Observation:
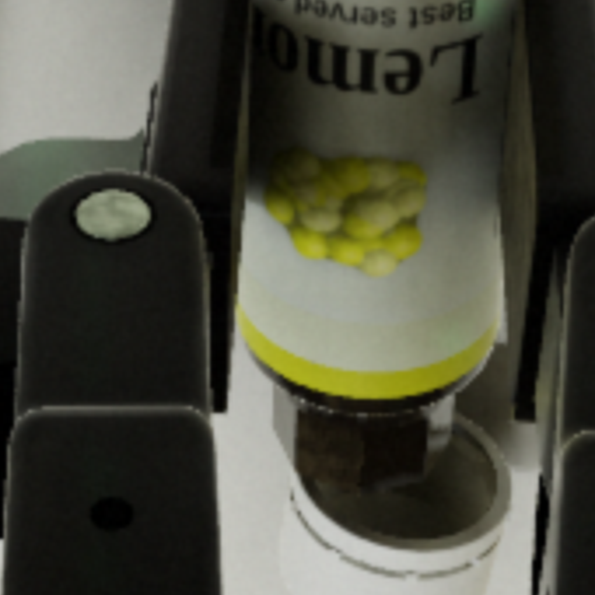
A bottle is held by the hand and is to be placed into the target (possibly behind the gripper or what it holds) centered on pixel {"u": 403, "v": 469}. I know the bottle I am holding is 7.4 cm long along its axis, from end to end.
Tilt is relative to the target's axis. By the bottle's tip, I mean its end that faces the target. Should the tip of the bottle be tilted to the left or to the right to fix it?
The tip should be tilted to the left.
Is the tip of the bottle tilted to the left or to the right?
The tip is tilted to the right.
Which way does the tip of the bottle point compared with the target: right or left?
Right
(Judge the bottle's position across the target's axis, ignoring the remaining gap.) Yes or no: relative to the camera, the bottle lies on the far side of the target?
Yes
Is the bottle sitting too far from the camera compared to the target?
Yes
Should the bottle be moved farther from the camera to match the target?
No
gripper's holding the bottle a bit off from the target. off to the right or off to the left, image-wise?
to the left
